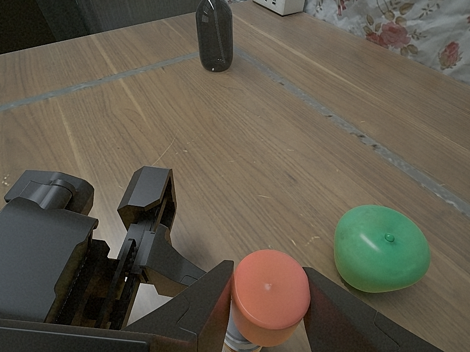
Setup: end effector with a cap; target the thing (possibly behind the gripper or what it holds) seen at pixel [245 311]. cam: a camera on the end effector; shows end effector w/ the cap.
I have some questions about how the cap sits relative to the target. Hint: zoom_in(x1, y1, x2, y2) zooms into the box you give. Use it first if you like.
zoom_in(200, 182, 370, 352)
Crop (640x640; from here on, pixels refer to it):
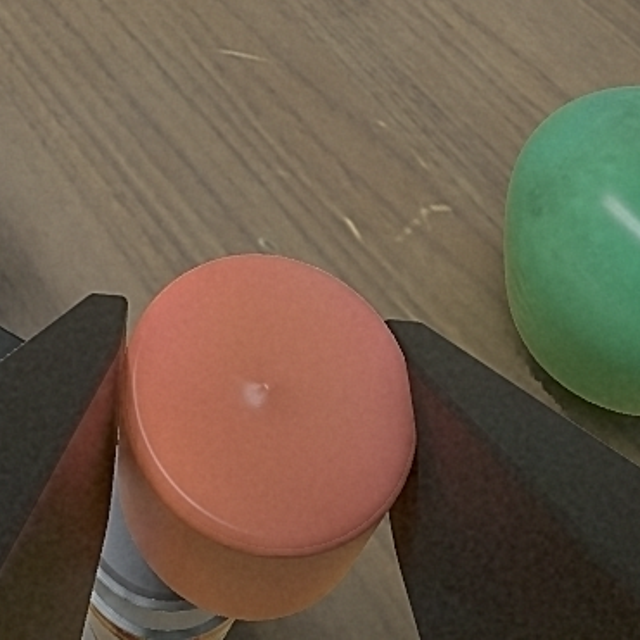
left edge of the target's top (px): [64, 488]
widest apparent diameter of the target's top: 233 px
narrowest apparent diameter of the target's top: 208 px
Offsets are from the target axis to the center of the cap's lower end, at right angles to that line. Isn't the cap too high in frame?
No
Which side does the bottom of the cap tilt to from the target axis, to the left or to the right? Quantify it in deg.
left, 1 deg
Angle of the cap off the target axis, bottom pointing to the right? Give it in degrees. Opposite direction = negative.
-1
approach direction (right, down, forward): [0.00, 0.64, 0.77]
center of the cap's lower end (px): [243, 472]
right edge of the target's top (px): [274, 488]
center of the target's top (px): [169, 488]
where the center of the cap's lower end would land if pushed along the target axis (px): [235, 495]
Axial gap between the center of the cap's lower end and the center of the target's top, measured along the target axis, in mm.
Hard to tell from nearly end-on: probably 0 to 13 mm. A side view would settle it.
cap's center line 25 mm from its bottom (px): [269, 384]
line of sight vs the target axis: 12 deg
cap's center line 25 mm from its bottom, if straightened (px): [267, 405]
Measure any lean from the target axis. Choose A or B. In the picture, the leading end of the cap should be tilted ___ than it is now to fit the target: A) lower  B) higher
B
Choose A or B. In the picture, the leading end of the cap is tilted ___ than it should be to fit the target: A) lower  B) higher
A
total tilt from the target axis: 4 deg
